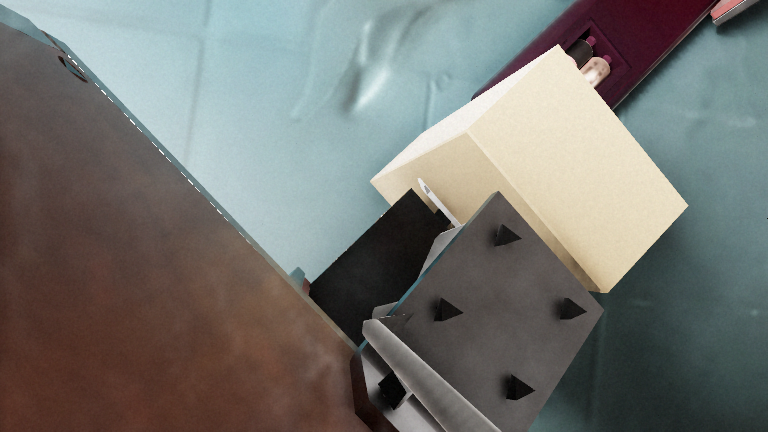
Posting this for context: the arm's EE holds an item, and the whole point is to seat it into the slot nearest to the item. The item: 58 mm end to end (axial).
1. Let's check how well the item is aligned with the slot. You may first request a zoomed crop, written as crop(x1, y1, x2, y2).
crop(290, 90, 560, 360)
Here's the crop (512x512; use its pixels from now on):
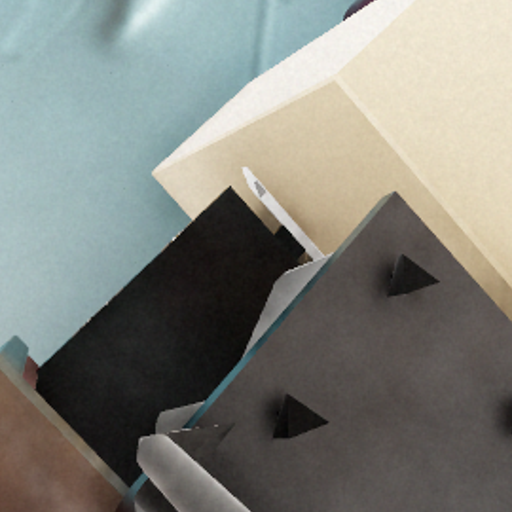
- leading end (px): (293, 237)
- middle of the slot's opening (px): (309, 248)
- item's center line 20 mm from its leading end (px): (212, 317)
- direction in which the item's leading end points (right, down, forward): [0.70, -0.67, 0.25]
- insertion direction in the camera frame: [0.72, -0.67, 0.19]
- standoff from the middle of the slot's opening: 1.3 mm
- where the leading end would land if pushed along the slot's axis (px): (298, 232)
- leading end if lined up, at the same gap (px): (304, 253)
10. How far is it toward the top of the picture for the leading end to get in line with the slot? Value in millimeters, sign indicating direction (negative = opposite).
-3.3
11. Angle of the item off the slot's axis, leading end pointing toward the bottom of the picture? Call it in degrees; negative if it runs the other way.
-1
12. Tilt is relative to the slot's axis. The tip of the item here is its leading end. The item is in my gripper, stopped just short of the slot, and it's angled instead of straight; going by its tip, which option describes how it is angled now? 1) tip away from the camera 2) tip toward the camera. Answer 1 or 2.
1
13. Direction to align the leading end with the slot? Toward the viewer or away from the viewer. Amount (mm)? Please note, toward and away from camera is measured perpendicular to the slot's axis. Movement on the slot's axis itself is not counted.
1.6 mm away
